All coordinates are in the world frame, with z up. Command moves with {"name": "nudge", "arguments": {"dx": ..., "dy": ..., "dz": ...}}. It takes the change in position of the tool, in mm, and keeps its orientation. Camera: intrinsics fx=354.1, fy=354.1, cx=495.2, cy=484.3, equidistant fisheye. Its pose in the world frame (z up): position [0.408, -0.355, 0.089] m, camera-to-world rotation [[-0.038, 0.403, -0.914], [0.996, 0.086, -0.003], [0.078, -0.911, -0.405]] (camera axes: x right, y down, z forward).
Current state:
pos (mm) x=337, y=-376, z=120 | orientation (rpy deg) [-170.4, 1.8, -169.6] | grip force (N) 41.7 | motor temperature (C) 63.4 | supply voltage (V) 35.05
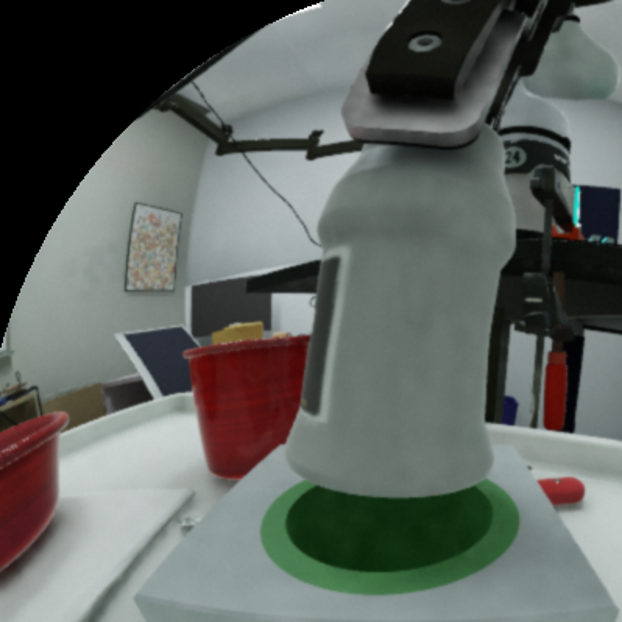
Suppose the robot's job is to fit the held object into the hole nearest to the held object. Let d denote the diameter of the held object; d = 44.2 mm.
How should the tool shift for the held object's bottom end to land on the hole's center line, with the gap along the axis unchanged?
{"name": "nudge", "arguments": {"dx": 0, "dy": -1, "dz": 0}}
